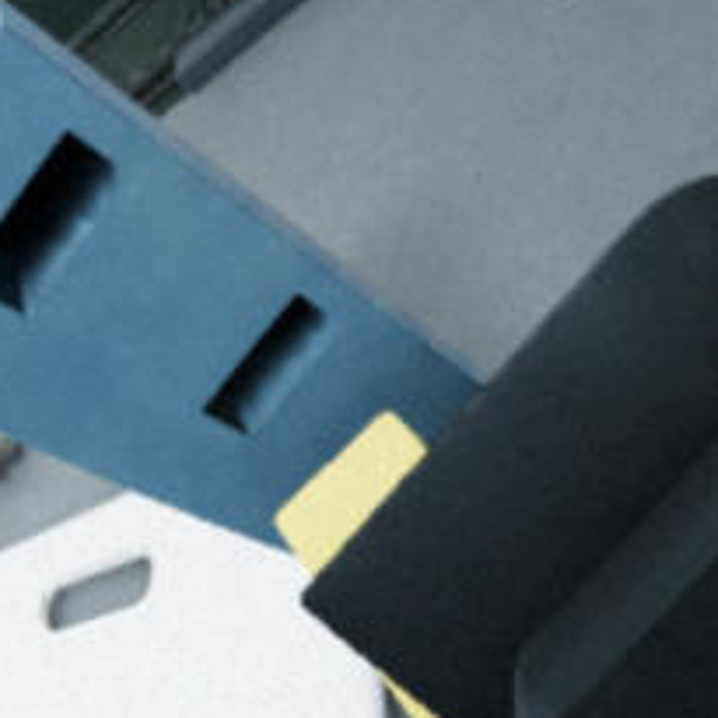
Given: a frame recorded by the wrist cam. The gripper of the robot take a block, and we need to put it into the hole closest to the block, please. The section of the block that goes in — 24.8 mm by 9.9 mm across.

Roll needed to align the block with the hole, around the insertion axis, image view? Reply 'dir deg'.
ccw 10

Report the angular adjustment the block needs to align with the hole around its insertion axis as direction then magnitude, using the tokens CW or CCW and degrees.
CCW 10

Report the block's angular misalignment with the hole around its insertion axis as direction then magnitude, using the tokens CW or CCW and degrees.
CW 10

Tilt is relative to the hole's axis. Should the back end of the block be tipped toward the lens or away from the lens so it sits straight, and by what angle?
Toward the lens, 7°
